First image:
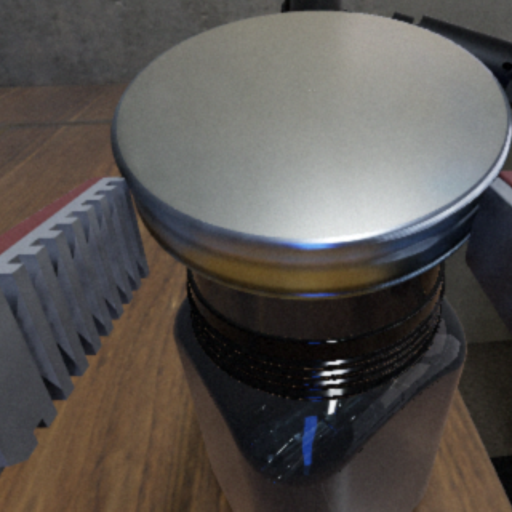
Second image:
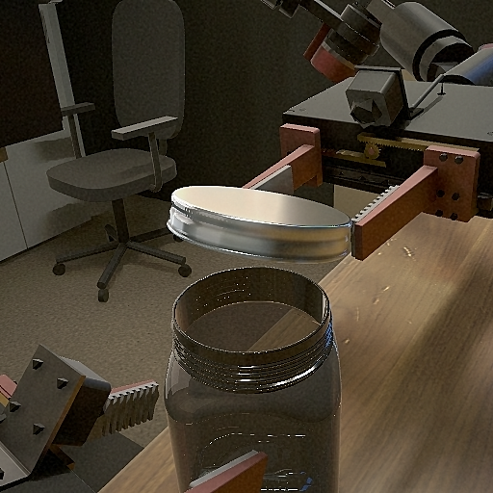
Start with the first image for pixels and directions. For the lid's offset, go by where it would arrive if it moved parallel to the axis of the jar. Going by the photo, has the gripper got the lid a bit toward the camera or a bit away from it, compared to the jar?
A bit toward the camera, 7.5 mm.
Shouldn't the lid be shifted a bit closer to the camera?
No
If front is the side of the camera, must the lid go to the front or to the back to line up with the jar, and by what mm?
To the back, 7.5 mm.
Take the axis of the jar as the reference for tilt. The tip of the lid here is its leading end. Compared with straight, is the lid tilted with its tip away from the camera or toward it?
It's tilted with its tip away from the camera.
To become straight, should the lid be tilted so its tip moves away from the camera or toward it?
It should be tilted so its tip moves toward the camera.
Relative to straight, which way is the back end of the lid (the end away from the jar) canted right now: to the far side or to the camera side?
Camera side
